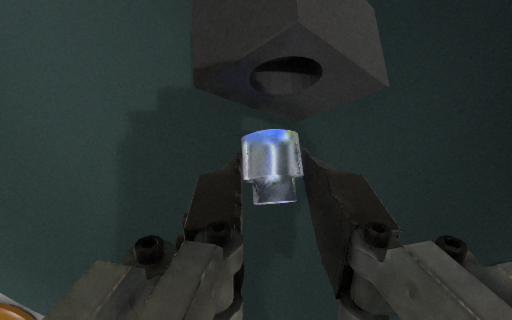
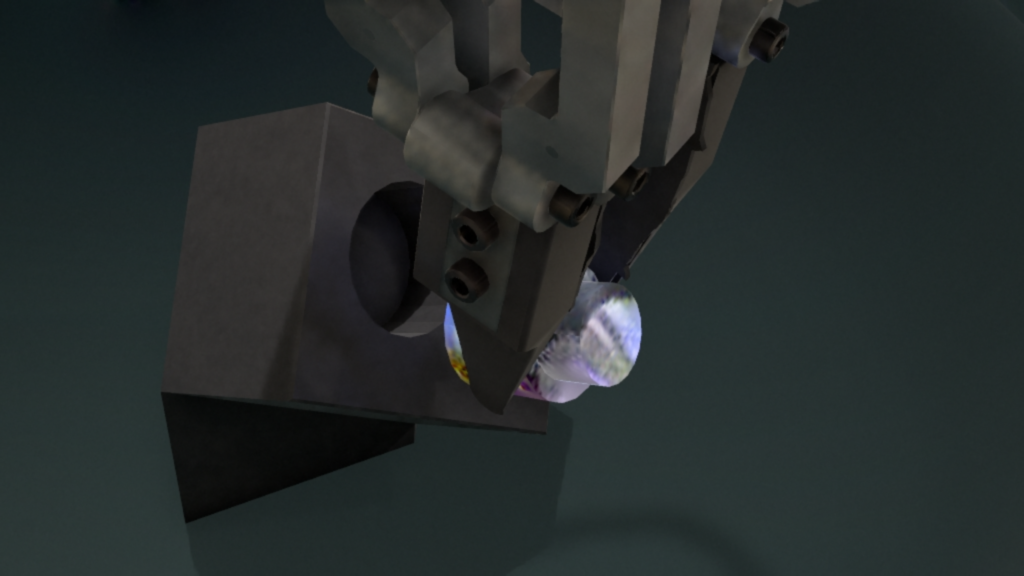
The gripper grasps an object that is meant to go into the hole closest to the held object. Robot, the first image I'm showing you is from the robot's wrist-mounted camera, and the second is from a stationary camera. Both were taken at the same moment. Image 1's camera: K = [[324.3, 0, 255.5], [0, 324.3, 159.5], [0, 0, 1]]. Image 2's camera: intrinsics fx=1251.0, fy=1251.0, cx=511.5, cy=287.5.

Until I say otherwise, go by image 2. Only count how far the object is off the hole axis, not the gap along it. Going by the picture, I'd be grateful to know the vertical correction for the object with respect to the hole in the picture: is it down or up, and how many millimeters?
Up, 11 mm
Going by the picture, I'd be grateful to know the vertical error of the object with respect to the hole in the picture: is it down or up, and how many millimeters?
Down, 11 mm
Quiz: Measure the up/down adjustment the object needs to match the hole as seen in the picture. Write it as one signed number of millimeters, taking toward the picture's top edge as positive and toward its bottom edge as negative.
+11 mm
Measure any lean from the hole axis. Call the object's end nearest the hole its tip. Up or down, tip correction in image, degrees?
Down 3.8°
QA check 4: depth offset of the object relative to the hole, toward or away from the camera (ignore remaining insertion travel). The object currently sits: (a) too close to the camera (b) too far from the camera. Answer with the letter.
a
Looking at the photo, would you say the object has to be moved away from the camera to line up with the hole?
Yes
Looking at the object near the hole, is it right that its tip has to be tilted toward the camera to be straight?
No
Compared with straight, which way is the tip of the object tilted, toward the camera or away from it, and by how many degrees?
Toward the camera, 2.9°
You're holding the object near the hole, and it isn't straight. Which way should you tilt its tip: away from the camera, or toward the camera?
away
